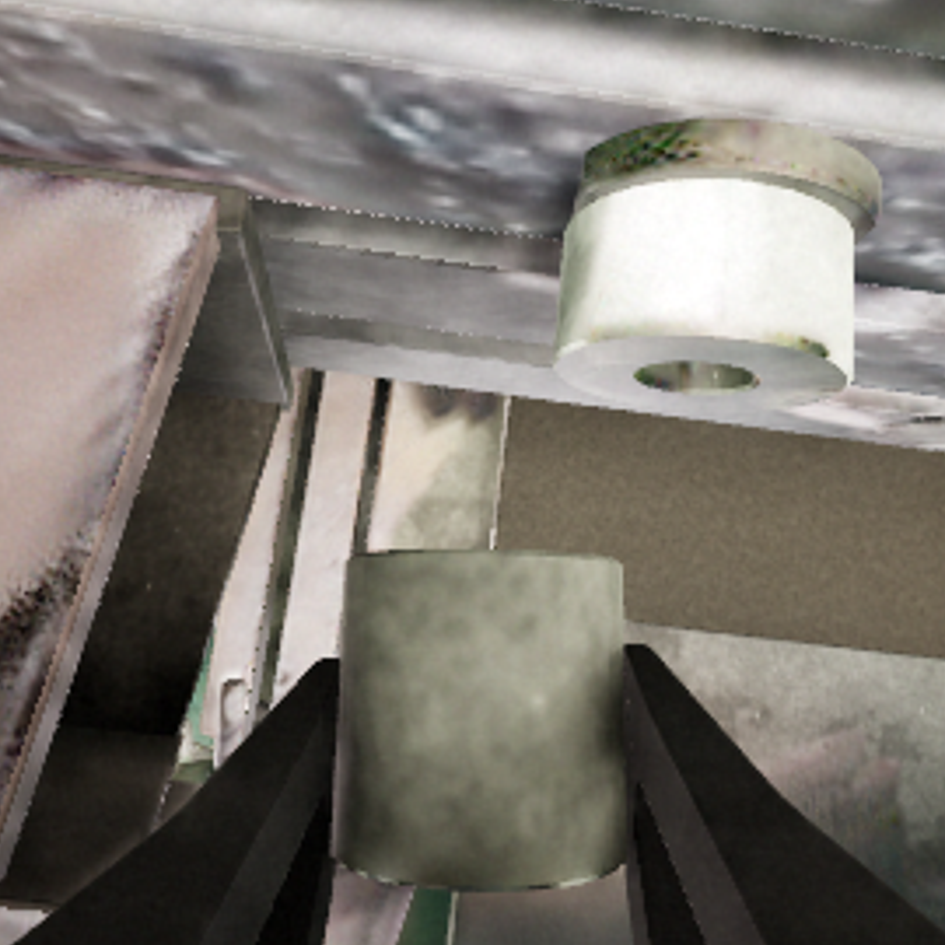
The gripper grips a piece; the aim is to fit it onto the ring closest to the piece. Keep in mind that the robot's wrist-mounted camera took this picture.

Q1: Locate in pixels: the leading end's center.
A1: (483, 559)
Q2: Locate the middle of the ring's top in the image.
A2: (696, 379)
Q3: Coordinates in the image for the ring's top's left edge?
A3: (550, 367)
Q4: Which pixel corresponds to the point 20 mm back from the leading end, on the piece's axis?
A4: (480, 731)
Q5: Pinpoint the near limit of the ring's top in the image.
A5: (716, 334)
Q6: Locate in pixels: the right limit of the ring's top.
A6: (848, 391)
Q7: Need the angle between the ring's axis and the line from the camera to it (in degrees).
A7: 75
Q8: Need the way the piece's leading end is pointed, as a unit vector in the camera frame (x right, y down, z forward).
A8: [0.02, -0.96, 0.26]
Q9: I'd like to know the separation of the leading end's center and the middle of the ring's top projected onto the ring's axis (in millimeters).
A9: 28.2
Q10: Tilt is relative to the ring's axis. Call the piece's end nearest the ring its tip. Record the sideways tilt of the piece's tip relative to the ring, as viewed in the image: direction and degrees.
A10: Left, 6°
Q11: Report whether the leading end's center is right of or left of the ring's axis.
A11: Left
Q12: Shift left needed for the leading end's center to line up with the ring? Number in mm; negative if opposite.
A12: -25.6
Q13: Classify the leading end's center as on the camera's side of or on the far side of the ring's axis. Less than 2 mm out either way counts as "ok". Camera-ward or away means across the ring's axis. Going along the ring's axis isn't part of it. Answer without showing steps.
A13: Camera's side
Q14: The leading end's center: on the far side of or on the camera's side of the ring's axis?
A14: Camera's side
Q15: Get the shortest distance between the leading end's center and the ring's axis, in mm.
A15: 27.7
